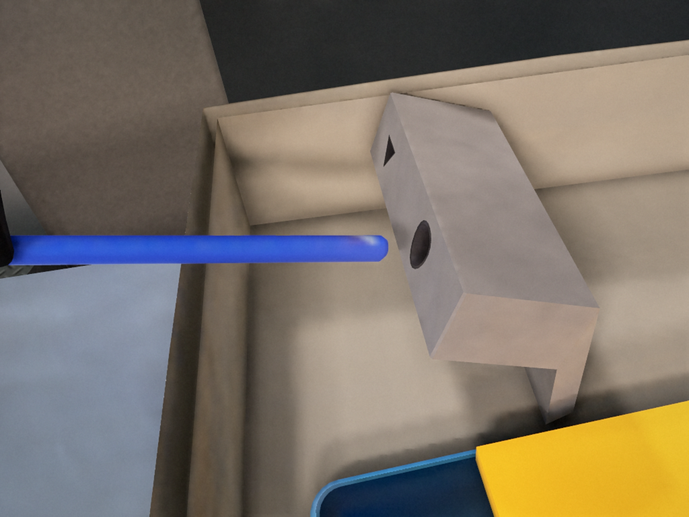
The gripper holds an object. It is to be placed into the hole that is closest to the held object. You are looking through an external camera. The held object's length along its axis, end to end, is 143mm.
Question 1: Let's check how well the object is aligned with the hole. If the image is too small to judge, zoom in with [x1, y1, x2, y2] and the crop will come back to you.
[220, 110, 460, 350]
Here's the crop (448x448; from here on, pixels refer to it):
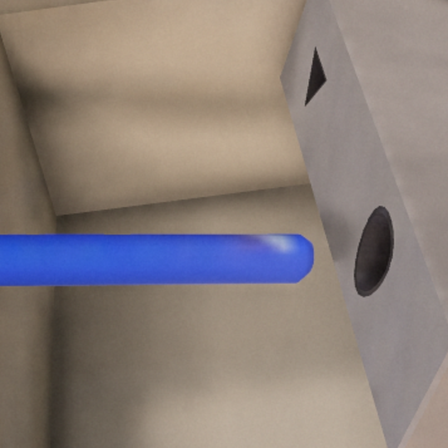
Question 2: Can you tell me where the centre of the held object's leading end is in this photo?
(312, 259)
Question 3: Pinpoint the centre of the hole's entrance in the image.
(373, 255)
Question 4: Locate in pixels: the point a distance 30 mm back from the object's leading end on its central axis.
(91, 260)
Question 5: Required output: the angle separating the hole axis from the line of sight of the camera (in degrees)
68 degrees
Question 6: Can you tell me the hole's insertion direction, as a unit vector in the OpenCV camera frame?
[0.95, 0.11, 0.28]
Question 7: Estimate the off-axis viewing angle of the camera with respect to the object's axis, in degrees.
73 degrees
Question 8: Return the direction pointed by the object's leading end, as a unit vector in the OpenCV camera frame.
[0.97, -0.01, 0.23]
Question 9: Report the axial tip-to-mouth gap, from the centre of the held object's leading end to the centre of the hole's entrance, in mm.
10.3 mm
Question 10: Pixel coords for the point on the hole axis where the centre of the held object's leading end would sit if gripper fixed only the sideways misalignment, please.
(304, 246)
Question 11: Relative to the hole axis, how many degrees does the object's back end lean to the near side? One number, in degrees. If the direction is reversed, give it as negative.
-3
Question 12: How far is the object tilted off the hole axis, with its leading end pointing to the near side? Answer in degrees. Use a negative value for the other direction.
+3
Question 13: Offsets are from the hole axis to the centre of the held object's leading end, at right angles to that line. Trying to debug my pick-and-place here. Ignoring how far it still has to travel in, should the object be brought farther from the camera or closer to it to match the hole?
Farther
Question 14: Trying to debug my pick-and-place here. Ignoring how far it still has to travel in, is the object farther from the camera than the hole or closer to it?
Closer
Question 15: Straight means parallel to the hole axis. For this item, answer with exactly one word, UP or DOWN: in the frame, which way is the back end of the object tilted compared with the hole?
DOWN
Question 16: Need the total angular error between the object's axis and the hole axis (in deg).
8 degrees
